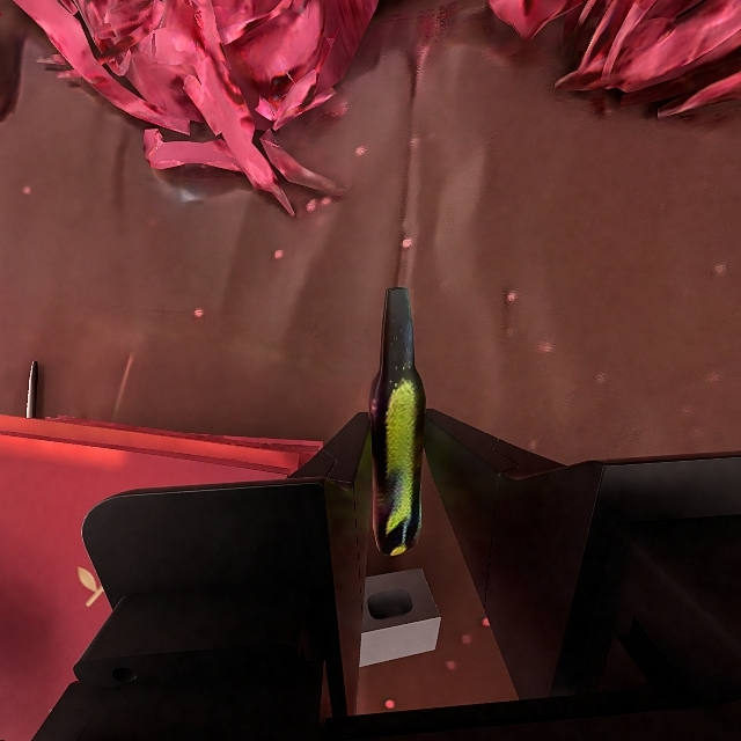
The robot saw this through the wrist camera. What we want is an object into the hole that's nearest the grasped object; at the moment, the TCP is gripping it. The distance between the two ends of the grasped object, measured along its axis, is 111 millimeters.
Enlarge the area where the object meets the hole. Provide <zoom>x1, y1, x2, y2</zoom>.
<zoom>250, 370, 550, 670</zoom>
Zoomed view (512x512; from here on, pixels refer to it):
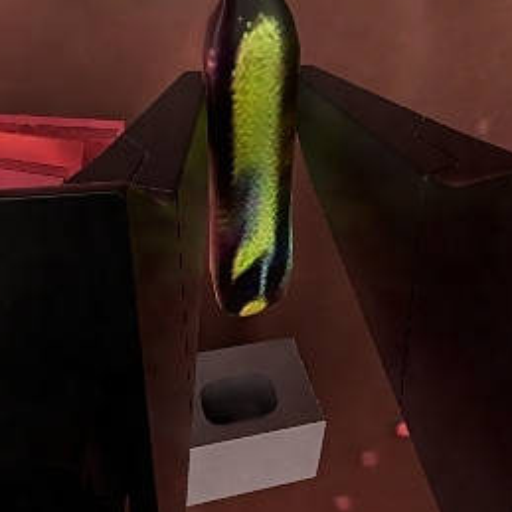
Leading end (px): (250, 306)
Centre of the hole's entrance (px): (238, 397)
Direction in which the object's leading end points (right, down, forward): [0.03, 0.90, 0.43]
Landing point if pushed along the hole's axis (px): (240, 398)
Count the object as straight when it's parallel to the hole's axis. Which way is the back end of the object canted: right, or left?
It's canted left.
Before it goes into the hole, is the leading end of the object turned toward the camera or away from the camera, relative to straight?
away
